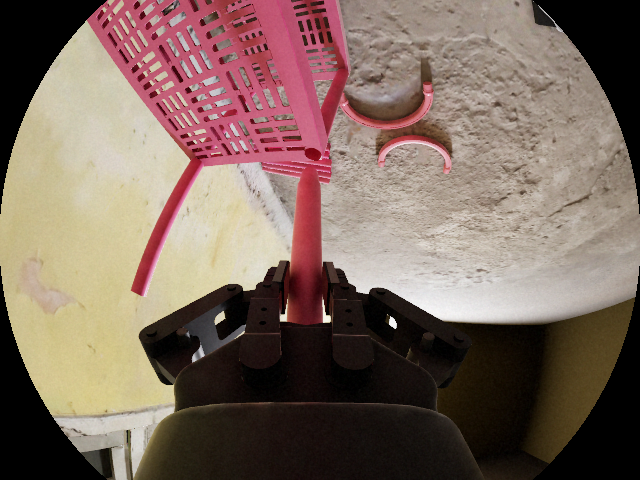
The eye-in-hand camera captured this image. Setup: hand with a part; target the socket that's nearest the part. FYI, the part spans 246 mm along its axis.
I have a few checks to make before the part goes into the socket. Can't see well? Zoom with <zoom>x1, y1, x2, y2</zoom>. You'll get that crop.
<zoom>240, 130, 340, 230</zoom>
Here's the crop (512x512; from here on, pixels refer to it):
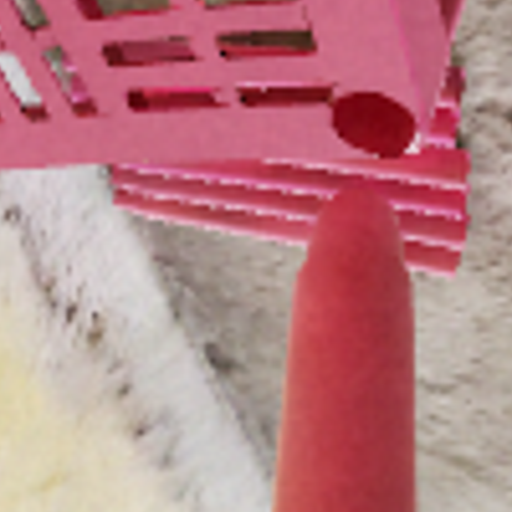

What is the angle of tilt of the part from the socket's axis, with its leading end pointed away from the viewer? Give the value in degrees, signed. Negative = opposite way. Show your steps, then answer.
If it were straight, the part would be seen about 52° from end-on
It's seen about 35° from end-on
Its tail end leans 52 - 35 = 17° toward the viewer, so its leading end points away from the viewer
=> +17

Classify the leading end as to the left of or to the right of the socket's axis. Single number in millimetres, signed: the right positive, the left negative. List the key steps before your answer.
Leading end at (356, 222), socket at (373, 123)
Gap along the axis ≈ 30.8 mm
Pushed straight in, it lands at (388, 127)
Its miss has a component of 15.1 px to the right
Scale that way ≈ 4.21 px/mm
Offset = 15.1 / 4.21 = 3.6 mm
=> +3.6

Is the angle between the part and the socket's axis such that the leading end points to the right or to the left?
left
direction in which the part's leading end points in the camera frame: [-0.01, -0.79, 0.61]
